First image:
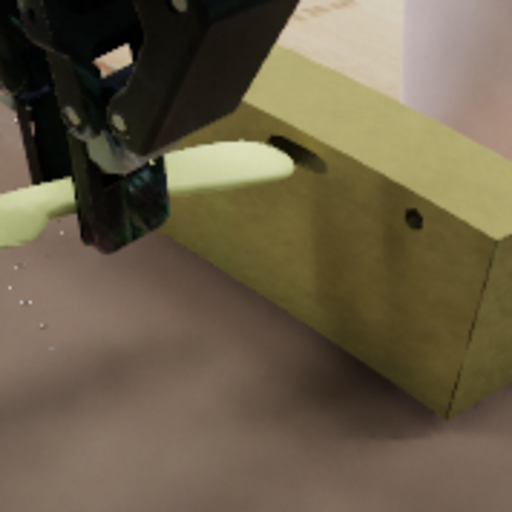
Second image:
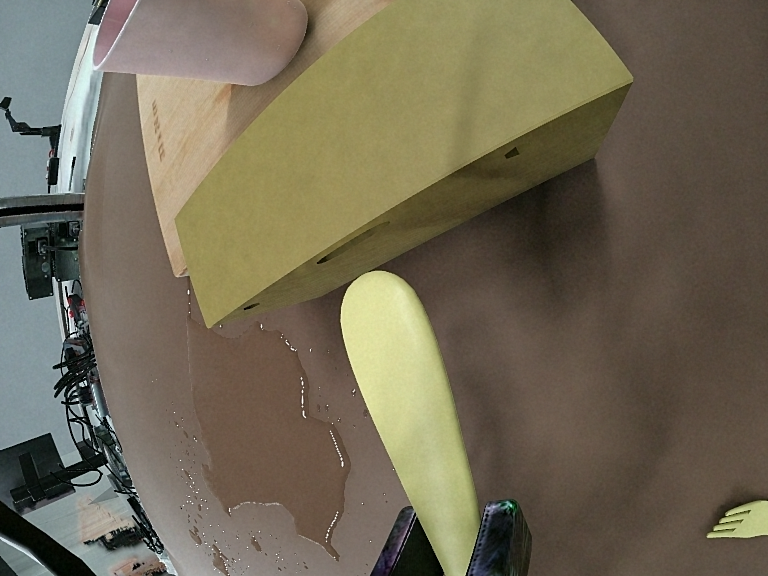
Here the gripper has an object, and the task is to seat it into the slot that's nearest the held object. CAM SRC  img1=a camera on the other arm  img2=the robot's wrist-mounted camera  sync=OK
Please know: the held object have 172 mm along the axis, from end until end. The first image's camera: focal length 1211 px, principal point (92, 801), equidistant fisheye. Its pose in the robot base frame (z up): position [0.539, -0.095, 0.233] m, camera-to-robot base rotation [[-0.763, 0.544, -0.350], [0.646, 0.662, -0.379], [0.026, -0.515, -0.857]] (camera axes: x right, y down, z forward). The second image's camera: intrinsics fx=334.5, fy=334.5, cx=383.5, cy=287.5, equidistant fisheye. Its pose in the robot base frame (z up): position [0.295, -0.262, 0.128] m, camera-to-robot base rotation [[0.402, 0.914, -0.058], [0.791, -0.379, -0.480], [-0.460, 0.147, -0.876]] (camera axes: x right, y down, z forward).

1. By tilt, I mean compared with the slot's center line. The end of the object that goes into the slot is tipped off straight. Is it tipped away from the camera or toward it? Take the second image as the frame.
away
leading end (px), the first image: (282, 156)
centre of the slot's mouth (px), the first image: (297, 154)
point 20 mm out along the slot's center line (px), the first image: (250, 171)
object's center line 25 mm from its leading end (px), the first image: (223, 165)
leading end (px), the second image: (364, 274)
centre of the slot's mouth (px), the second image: (351, 244)
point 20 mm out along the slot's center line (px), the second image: (383, 318)
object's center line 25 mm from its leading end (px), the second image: (398, 377)
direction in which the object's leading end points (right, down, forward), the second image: [-0.31, -0.93, 0.20]
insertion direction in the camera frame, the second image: [-0.40, -0.91, 0.06]
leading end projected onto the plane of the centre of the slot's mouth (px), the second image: (350, 241)
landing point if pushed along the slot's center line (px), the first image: (301, 149)

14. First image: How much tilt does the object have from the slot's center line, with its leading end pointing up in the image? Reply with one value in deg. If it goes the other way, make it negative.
-8

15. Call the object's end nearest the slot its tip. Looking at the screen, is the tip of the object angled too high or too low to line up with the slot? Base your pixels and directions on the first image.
Too low
